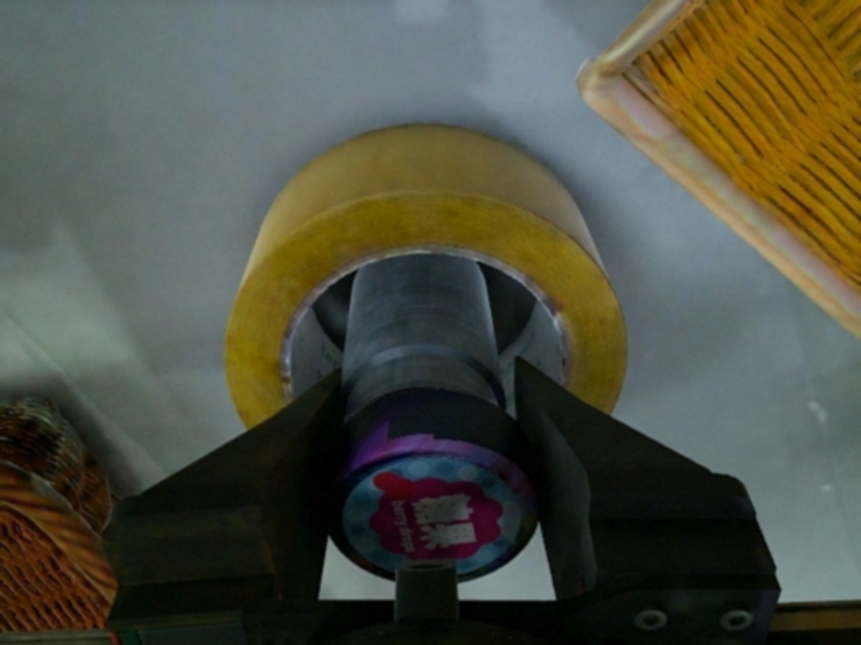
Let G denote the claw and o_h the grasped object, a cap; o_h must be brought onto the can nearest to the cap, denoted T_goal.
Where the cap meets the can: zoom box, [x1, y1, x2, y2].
[310, 330, 600, 620]
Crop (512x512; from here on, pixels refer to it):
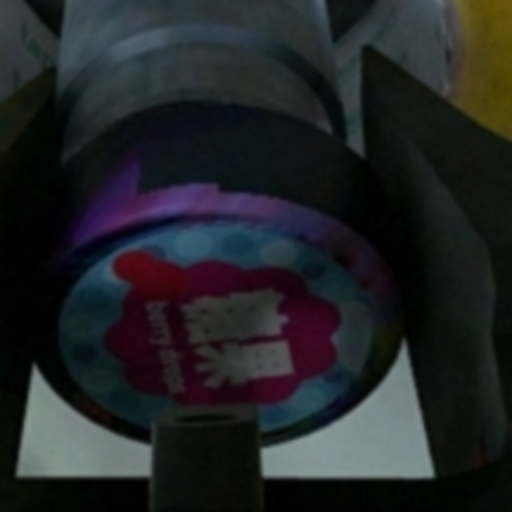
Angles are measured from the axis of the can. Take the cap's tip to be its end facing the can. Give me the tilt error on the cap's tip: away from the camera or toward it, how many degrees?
Toward the camera, 2°
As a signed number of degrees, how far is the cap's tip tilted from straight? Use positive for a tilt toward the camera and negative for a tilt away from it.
+2°
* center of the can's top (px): (199, 213)
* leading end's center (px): (214, 239)
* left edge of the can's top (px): (55, 217)
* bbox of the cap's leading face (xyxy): [34, 101, 394, 359]
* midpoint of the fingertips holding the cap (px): (210, 73)
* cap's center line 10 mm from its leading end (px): (215, 295)
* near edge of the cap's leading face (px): (210, 100)
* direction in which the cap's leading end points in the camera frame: [-0.01, -0.58, 0.82]
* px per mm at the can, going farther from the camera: 5.4
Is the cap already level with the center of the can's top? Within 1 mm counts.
no
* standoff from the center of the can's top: 5 mm
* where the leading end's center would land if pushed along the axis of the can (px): (213, 212)
